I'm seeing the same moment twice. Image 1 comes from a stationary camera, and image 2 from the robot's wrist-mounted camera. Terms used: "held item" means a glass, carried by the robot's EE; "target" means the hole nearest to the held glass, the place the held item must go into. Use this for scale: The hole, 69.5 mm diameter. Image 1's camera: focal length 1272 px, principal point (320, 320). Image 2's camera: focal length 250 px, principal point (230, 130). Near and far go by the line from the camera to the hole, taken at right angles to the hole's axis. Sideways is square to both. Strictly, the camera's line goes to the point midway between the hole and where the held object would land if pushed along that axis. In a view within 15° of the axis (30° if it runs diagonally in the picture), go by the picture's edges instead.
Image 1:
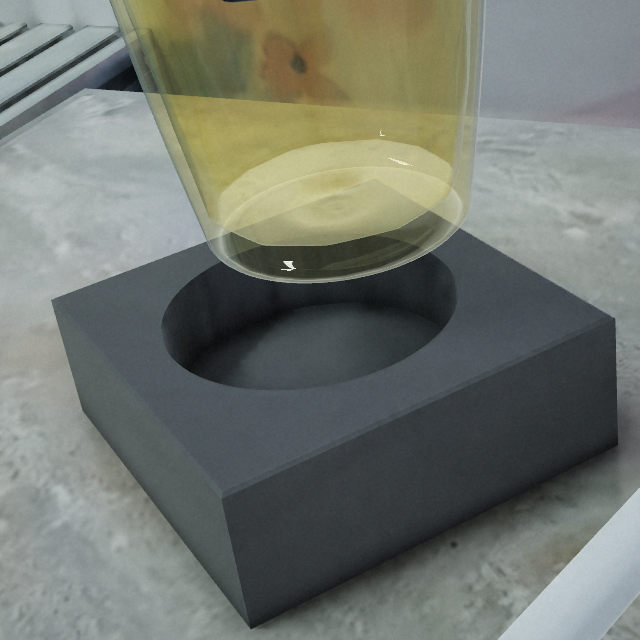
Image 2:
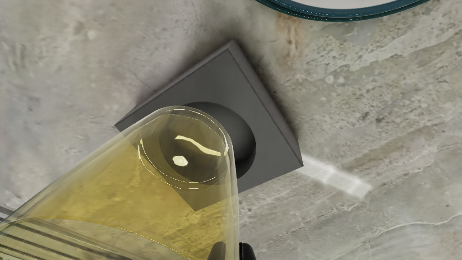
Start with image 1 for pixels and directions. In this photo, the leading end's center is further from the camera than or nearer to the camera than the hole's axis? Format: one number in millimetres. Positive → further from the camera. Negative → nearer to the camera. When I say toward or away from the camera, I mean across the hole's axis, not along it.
9

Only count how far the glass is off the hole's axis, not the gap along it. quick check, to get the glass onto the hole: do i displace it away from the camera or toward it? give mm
toward the camera, 9 mm

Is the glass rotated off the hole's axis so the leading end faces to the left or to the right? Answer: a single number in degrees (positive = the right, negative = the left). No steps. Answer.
1

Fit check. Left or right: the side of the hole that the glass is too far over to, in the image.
Right

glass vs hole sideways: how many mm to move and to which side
10 mm, left

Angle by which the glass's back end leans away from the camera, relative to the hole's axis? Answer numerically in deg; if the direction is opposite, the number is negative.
0
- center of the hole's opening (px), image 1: (308, 304)
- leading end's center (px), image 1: (338, 219)
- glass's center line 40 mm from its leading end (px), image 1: (312, 55)
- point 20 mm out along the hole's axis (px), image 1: (295, 228)
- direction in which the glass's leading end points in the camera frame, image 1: [0.15, 0.84, 0.51]
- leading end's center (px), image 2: (185, 148)
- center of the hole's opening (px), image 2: (206, 147)
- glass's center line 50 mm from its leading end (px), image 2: (157, 208)
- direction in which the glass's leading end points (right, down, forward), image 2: [0.11, -0.49, 0.86]
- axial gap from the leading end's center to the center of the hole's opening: 16 mm
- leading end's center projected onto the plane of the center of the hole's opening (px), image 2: (192, 135)
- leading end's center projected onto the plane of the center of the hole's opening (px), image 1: (347, 280)

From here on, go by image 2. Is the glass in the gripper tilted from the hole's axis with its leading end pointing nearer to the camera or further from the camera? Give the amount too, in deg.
nearer, 1°
